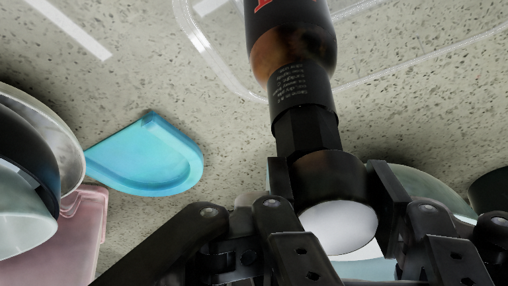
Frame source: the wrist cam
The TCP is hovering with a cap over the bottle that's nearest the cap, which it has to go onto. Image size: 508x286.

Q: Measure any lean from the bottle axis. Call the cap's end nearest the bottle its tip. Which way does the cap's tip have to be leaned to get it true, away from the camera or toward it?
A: Toward

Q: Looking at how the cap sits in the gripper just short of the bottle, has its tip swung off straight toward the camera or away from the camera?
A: Its tip has swung 12.8° away from the camera.

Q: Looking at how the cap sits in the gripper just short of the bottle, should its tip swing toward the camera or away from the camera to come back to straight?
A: Its tip should swing 12.8° toward the camera.

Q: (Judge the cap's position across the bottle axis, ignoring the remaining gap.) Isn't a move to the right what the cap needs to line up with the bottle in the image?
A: No

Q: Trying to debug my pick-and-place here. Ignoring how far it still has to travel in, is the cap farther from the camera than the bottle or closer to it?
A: Farther

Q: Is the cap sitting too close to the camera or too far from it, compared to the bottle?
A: Too far
